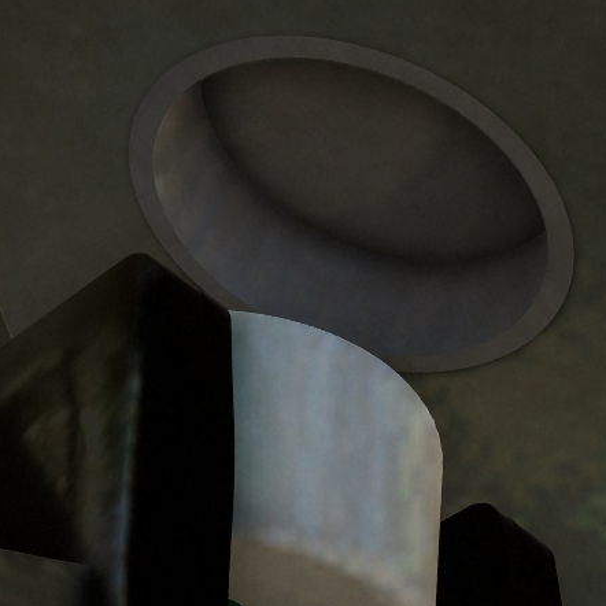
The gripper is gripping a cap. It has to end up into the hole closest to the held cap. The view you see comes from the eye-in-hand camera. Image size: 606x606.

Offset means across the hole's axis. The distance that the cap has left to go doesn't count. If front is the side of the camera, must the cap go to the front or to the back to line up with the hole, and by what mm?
To the front, 3 mm.
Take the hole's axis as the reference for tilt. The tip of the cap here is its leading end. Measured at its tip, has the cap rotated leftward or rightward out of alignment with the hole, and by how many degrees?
Leftward, 14°
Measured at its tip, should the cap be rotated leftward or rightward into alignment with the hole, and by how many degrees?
Rightward, 14°
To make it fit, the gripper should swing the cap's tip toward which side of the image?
Right
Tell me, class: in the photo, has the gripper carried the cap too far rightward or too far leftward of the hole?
It has carried it too far leftward.
